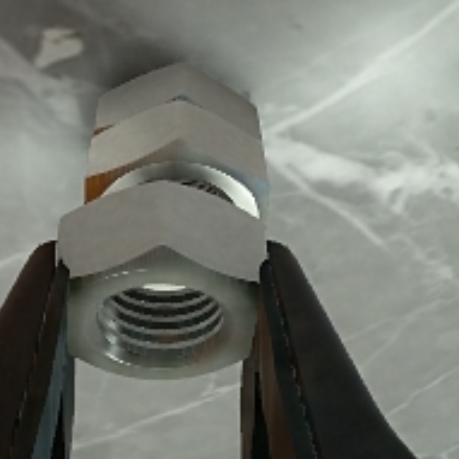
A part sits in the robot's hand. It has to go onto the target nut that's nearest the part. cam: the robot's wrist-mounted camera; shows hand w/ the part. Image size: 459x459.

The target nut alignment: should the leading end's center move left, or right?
Right

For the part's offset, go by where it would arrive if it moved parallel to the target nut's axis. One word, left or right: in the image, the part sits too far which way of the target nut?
left

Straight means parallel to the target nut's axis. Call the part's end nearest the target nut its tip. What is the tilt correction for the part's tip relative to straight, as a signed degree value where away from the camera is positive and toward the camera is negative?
+10.8°

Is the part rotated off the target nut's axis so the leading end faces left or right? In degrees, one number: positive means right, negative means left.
-0.3

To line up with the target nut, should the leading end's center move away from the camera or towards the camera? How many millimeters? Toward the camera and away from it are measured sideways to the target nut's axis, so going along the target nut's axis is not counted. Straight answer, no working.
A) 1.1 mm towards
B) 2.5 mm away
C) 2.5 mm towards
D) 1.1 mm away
B

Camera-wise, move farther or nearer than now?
Farther

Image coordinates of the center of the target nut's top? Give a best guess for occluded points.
(175, 231)

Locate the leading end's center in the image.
(160, 249)

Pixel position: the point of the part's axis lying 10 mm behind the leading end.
(159, 315)

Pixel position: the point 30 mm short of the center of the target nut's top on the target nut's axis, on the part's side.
(174, 409)

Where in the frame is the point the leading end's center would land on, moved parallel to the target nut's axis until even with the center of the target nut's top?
(161, 216)

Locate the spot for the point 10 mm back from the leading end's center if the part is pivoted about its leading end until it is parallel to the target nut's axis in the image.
(159, 305)

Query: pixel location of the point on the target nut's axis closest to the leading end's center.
(174, 264)
